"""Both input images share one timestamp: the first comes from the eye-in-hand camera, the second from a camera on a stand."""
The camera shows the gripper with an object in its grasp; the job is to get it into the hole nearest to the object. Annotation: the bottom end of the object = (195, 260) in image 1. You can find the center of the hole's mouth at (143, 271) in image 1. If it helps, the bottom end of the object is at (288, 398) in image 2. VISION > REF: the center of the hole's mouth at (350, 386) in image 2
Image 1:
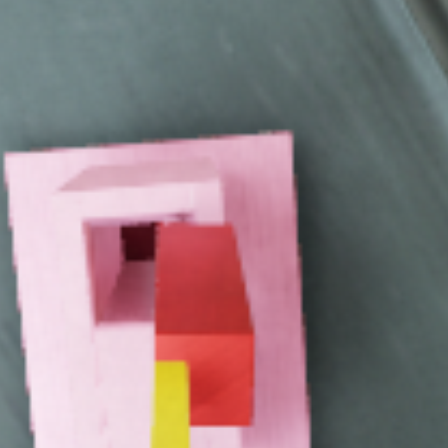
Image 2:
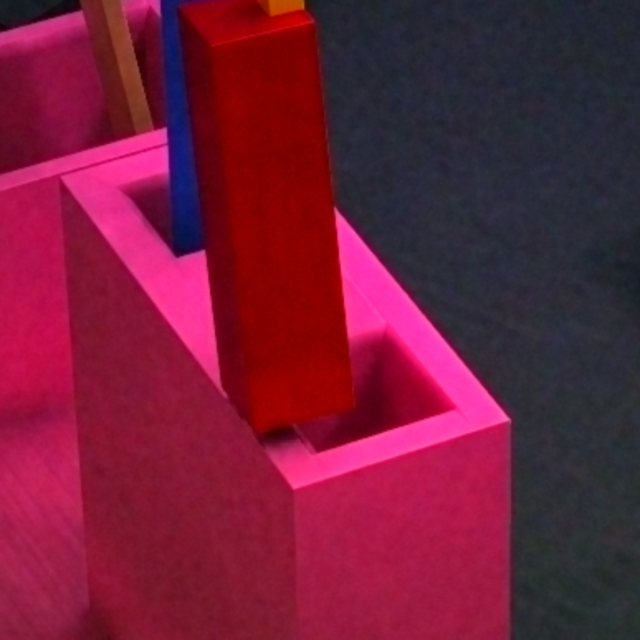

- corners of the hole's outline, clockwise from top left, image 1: (83, 221), (193, 212), (202, 321), (94, 329)
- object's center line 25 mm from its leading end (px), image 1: (198, 302)
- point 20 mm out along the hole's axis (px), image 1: (139, 287)
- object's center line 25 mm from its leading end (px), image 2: (270, 241)
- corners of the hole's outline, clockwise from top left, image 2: (248, 366), (385, 323), (453, 407), (313, 452)
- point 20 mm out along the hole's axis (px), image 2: (347, 274)
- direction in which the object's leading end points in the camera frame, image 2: [0.08, 0.88, 0.47]
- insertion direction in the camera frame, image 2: [0.01, 0.81, 0.59]
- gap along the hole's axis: 3.1 mm
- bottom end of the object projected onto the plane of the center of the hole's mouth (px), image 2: (288, 415)
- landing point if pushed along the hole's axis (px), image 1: (195, 257)
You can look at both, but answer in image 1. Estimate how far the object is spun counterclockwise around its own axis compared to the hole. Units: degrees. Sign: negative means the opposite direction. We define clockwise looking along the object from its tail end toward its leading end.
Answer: -5.3
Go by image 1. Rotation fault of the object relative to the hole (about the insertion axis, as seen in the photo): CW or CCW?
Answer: CW
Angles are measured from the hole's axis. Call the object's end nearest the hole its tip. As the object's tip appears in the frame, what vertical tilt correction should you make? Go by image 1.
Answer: Tip tilted down
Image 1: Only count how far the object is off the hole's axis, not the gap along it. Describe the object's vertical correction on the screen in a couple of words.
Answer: Move it down
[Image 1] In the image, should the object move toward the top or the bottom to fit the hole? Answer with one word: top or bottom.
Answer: bottom
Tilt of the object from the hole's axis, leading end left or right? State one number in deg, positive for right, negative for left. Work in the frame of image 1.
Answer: -0.7
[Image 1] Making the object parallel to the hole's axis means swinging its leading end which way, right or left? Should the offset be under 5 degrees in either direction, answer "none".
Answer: none
